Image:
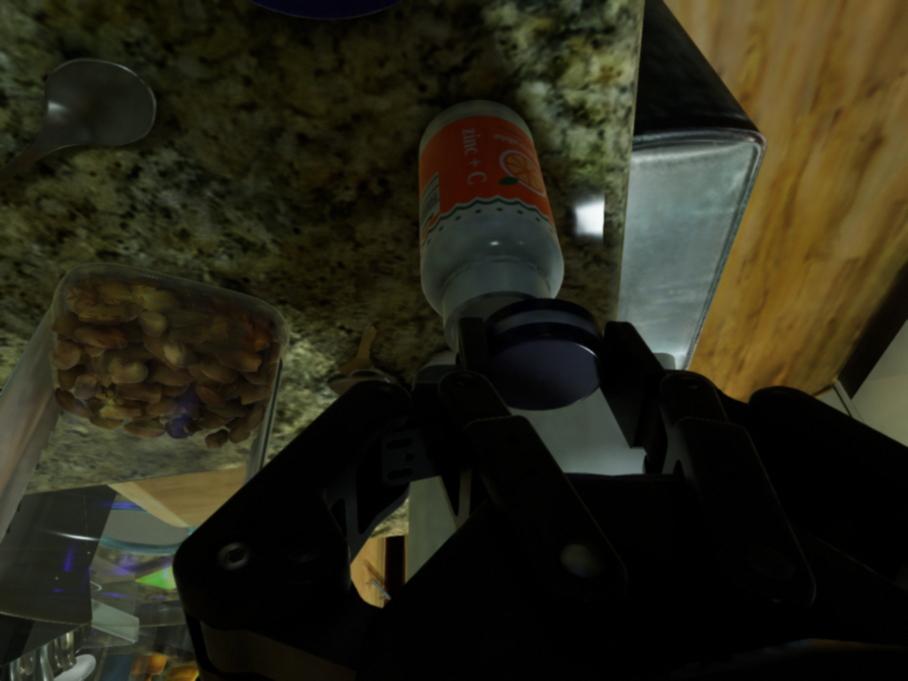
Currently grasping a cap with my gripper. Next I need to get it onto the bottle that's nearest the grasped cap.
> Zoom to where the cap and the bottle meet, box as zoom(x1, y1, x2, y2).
zoom(400, 230, 710, 540)
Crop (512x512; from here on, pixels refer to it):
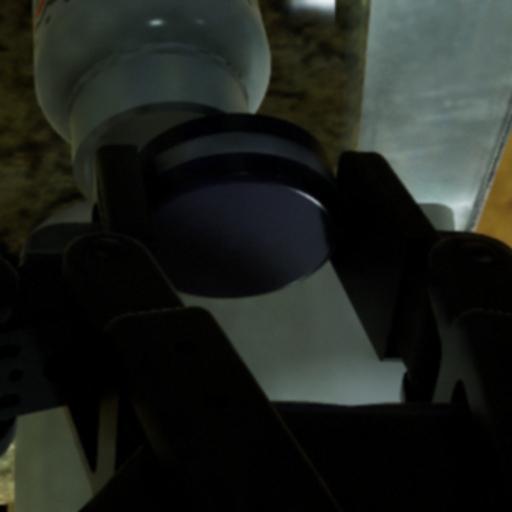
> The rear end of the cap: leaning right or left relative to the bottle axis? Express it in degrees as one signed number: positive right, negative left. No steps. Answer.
-4
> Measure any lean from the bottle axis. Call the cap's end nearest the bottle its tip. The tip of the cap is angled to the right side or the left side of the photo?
It is angled to the right side.
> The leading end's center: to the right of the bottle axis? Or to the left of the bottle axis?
right
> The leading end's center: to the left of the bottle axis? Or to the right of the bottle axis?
right
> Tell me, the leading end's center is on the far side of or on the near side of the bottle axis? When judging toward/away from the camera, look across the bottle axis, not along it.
far side
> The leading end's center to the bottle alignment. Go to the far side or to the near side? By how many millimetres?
near side, 2.2 mm
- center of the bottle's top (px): (164, 165)
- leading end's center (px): (227, 182)
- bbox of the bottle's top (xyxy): [72, 100, 255, 221]
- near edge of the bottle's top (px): (151, 102)
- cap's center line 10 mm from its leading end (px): (231, 224)
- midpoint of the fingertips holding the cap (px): (231, 191)
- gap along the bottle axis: 4.9 mm
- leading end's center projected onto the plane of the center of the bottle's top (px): (223, 163)
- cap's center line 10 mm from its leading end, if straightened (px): (235, 224)
